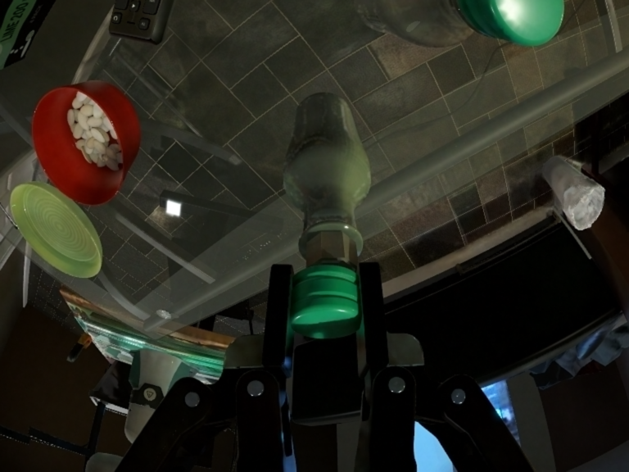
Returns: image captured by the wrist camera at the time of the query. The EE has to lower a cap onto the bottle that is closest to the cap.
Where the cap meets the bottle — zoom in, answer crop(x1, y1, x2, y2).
crop(250, 230, 380, 360)
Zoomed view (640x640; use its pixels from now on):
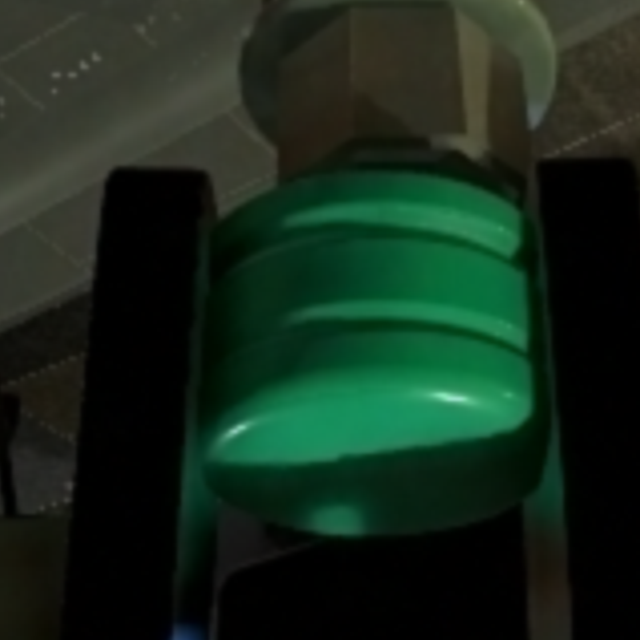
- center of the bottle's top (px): (405, 222)
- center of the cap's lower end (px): (373, 268)
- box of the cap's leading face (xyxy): [199, 166, 547, 351]
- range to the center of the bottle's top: 10.6 cm
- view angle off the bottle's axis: 51.7 degrees
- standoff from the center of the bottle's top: 4.1 mm
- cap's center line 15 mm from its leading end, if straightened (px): (377, 445)
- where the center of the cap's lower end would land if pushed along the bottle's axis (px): (372, 225)
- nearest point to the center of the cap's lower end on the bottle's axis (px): (407, 265)

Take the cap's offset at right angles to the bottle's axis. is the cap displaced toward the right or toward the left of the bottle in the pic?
toward the left

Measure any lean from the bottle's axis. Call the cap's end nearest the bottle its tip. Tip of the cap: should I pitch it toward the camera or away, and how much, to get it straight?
Away, 4.9°

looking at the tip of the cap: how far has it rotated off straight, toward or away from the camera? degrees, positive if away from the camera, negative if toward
-4.9°
